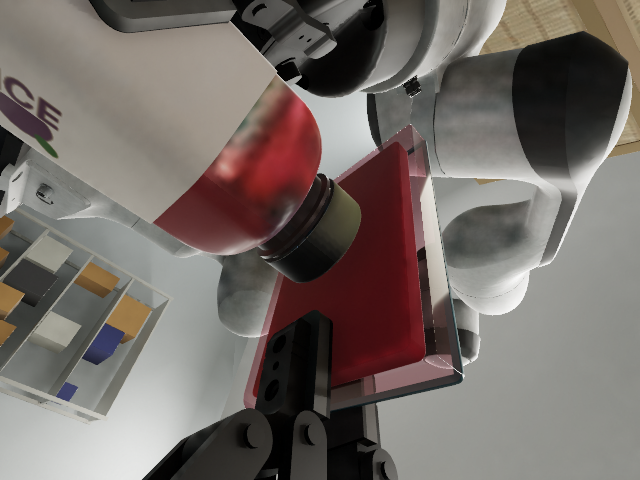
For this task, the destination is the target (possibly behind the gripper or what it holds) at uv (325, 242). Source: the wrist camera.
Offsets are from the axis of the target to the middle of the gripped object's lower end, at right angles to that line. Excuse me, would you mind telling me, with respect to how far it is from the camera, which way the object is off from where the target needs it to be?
Too far from the camera
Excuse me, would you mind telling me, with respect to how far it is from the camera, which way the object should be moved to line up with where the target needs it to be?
Nearer the camera
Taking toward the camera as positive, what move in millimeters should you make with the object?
1.7 mm
